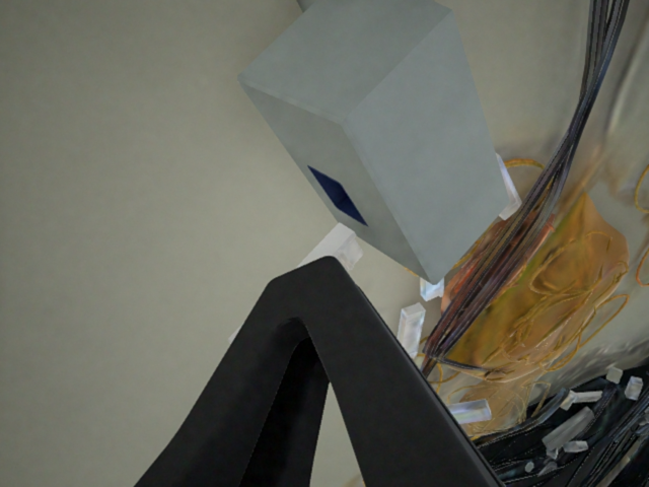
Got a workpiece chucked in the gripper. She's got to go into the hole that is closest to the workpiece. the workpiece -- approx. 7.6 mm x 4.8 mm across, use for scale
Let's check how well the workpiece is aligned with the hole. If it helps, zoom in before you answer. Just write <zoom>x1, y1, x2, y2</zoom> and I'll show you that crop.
<zoom>270, 130, 440, 300</zoom>
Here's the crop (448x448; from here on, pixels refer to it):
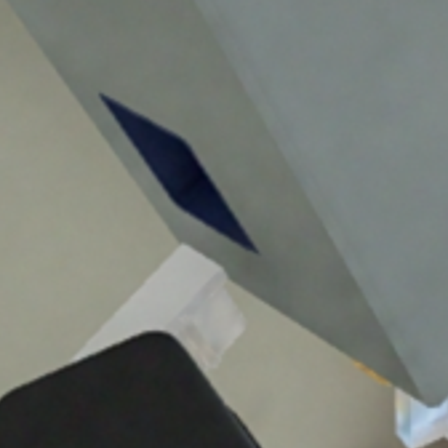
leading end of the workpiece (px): (221, 283)
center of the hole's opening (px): (180, 175)
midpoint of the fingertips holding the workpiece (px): (121, 406)
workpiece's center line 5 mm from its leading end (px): (176, 330)
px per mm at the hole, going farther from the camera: 3.2
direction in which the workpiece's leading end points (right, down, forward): [0.68, -0.71, 0.17]
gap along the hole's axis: 2.6 mm
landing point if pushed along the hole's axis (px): (244, 258)
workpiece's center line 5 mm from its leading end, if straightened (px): (176, 330)
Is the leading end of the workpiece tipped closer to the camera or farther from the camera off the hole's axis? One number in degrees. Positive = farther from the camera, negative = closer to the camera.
1.4
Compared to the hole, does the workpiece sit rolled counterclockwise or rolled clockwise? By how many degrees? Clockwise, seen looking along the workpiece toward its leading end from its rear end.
0.5° clockwise
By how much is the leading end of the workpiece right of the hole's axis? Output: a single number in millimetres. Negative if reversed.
7.6
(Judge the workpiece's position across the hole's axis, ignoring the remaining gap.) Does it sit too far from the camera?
Yes.
